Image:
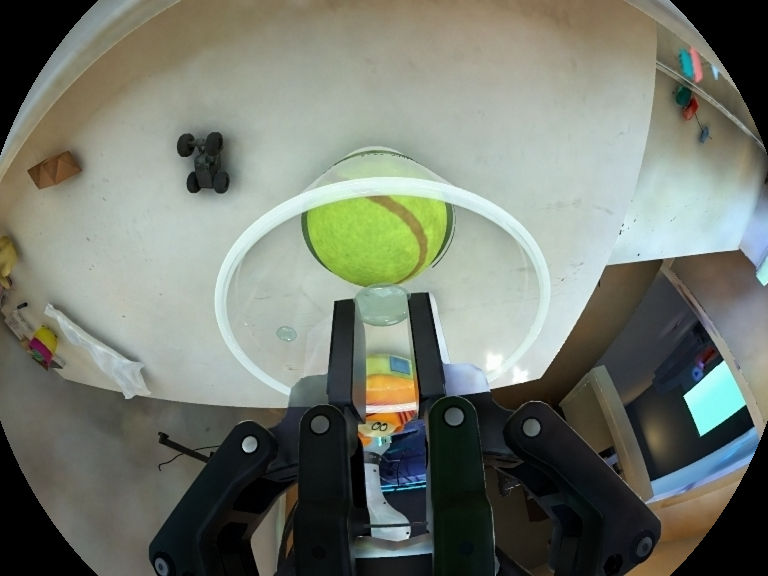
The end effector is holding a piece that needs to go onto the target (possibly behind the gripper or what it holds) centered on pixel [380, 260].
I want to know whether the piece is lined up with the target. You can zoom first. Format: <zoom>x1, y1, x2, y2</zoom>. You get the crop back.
<zoom>320, 230, 450, 360</zoom>
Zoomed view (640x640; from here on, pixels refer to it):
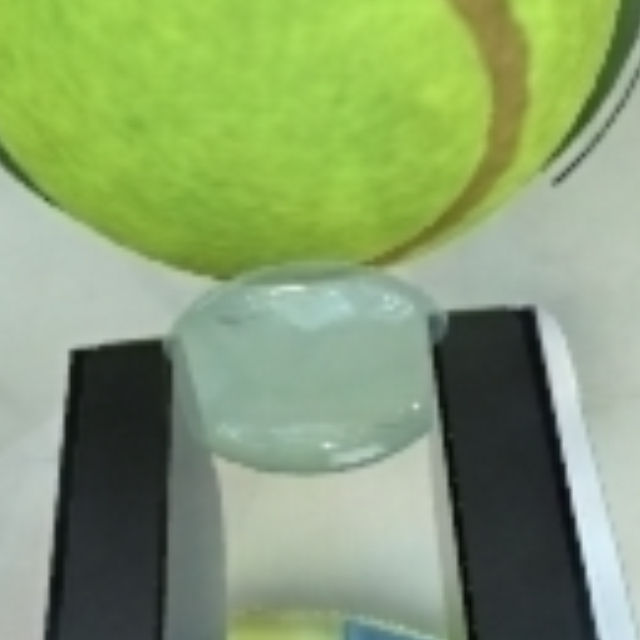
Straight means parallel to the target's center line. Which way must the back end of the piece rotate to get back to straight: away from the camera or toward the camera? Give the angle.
Toward the camera, 8°
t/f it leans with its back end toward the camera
false
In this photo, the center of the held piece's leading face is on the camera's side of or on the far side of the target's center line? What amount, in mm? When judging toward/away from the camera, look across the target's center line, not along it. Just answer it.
far side, 3.7 mm
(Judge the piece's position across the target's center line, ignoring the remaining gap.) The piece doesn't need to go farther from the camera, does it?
No, it doesn't.
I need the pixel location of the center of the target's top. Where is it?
(296, 151)
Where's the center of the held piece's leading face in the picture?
(308, 338)
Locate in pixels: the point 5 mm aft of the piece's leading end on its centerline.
(312, 398)
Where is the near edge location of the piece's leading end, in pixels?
(301, 245)
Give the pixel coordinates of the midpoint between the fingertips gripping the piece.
(318, 414)
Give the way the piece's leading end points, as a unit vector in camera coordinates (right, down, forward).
[-0.05, -0.78, 0.62]
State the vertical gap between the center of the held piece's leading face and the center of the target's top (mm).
16.4 mm
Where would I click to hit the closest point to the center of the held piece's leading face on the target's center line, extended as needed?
(308, 299)
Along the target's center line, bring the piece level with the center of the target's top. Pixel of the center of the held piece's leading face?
(297, 189)
